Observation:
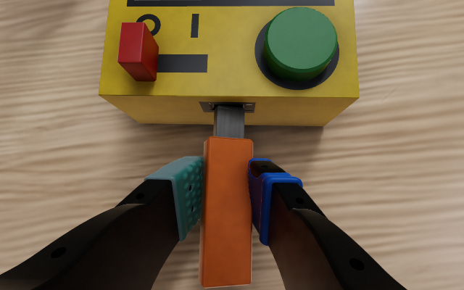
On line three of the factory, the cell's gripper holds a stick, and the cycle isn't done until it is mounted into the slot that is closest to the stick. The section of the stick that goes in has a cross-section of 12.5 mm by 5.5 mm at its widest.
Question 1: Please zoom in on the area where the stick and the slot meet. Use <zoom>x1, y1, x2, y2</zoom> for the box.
<zoom>160, 80, 320, 240</zoom>
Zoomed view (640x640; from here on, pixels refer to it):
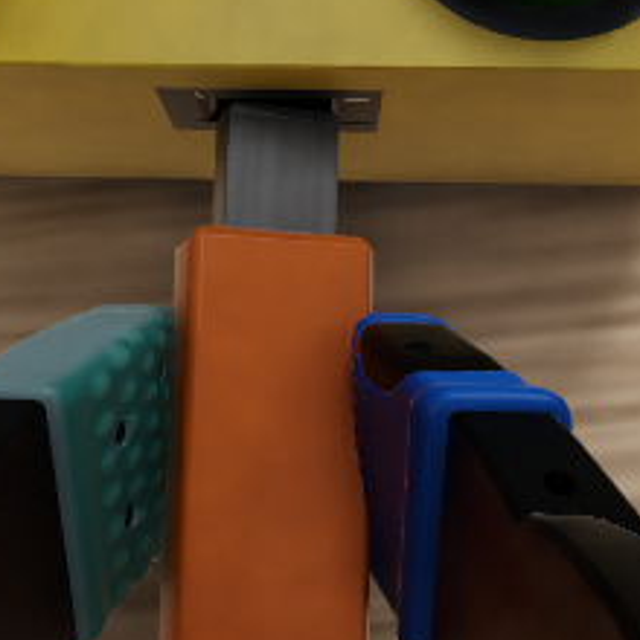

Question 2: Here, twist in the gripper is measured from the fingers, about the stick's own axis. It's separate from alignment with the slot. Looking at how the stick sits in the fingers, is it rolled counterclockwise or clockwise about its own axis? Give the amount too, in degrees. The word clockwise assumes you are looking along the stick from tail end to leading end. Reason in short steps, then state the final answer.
Across its leading end, its midline runs from (221, 105) to (332, 117)
Square in the fingers, that would run from (220, 110) to (334, 112)
So it's rolled about 18° clockwise
=> 18° clockwise

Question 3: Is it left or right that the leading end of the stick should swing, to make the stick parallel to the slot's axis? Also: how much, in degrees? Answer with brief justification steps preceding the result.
Leading end at (277, 111)
50 mm back along its center line: (264, 583)
If it were straight, that would be at (265, 584)
The difference has a component of 0.2 px left
At about 9.87 px/mm, that's 0.2 / 9.87 = 0.0 mm
Its tail end leans asin(0.0 / 50) = 0° that way
=> 0°

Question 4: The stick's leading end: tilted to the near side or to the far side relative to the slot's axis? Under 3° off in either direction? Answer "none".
none

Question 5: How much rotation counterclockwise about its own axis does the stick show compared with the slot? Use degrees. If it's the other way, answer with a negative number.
-18

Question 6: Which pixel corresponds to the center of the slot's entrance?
(271, 111)

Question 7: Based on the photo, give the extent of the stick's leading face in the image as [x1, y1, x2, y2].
[216, 97, 340, 124]

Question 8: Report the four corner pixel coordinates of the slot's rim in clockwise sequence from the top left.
(202, 99), (337, 100), (337, 122), (210, 120)

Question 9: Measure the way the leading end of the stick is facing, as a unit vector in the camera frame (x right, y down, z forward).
[0.02, -0.99, 0.16]

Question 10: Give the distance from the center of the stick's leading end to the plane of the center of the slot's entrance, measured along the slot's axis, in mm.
0.8

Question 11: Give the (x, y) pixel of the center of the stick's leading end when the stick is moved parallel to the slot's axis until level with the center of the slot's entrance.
(277, 104)

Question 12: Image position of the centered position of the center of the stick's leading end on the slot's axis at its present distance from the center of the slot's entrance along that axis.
(271, 118)
